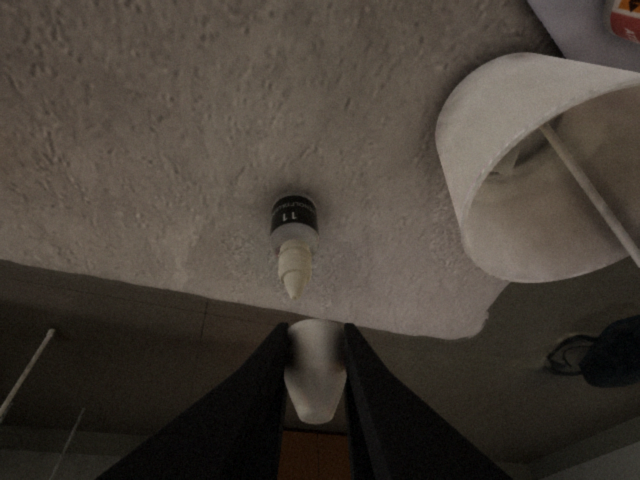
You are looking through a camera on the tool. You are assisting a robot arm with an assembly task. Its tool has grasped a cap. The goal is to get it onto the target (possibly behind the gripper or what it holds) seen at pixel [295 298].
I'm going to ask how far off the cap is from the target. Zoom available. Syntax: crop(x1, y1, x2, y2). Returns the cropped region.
crop(180, 220, 390, 430)
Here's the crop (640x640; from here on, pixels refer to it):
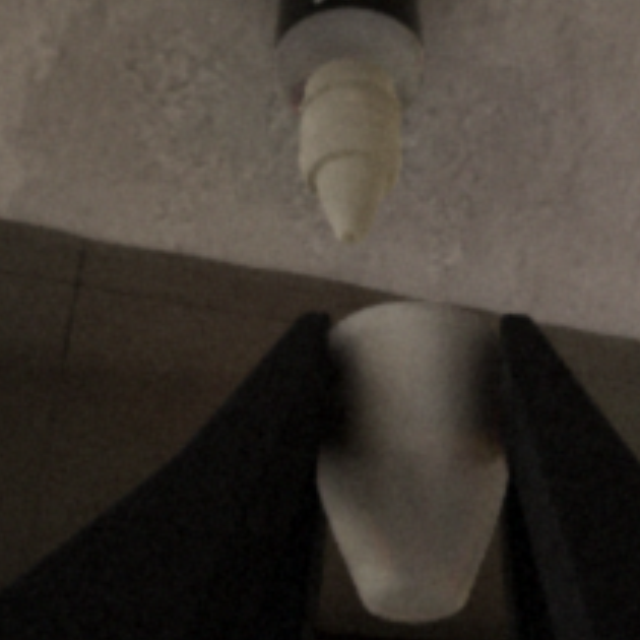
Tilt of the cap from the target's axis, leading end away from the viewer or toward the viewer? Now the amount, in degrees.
1° toward
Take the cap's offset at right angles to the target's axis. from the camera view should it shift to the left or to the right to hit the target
to the left
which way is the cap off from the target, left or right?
right
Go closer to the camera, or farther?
Farther.
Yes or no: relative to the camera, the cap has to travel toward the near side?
No
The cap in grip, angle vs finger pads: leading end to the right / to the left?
left
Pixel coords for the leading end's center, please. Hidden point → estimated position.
[410, 352]
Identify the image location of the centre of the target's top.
[351, 238]
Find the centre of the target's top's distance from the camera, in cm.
13.0 cm
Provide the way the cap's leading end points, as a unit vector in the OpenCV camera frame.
[-0.03, -0.67, 0.74]
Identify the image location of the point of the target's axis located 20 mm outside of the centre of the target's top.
[348, 384]
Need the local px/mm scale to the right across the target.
8.1
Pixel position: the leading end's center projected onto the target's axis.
[348, 374]
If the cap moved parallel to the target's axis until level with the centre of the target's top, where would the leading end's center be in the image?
[407, 215]
